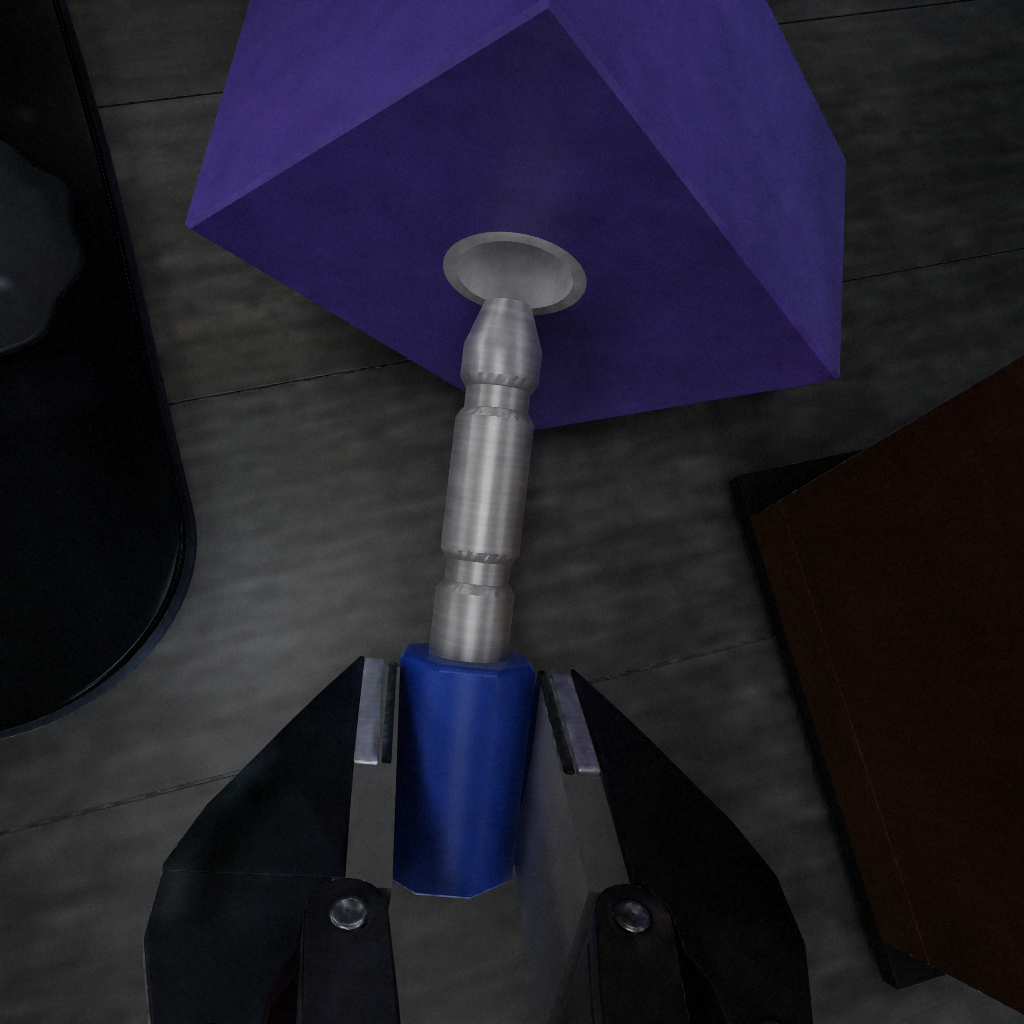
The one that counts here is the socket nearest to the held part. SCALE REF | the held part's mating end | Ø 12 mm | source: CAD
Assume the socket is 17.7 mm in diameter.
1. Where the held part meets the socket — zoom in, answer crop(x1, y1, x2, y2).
crop(310, 150, 730, 570)
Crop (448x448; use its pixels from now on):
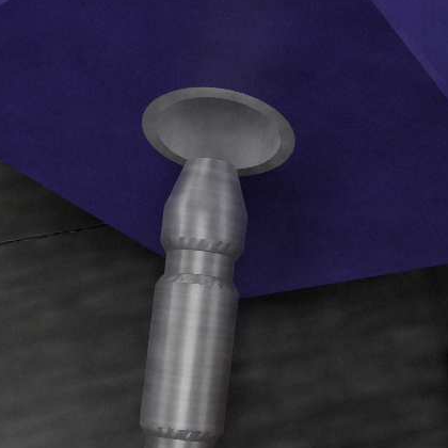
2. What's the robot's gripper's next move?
Swing the held part's rear end 2° to the left and 14° nearer to the camera, pivoting on its leading end. Then push it straight in.
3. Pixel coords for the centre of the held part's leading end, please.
(211, 163)
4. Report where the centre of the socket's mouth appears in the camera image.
(218, 135)
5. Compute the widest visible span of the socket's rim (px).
125
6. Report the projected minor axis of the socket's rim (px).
69
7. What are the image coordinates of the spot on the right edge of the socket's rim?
(279, 146)
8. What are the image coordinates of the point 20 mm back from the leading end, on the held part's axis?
(195, 302)
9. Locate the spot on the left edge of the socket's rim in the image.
(156, 125)
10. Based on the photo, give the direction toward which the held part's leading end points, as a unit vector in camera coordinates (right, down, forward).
[0.11, -0.99, 0.01]
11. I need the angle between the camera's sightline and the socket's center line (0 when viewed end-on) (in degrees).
58
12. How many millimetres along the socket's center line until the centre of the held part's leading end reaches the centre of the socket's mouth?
3.4 mm
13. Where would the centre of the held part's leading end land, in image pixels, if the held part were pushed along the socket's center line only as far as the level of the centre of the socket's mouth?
(214, 142)
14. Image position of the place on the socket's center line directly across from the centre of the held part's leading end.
(214, 157)
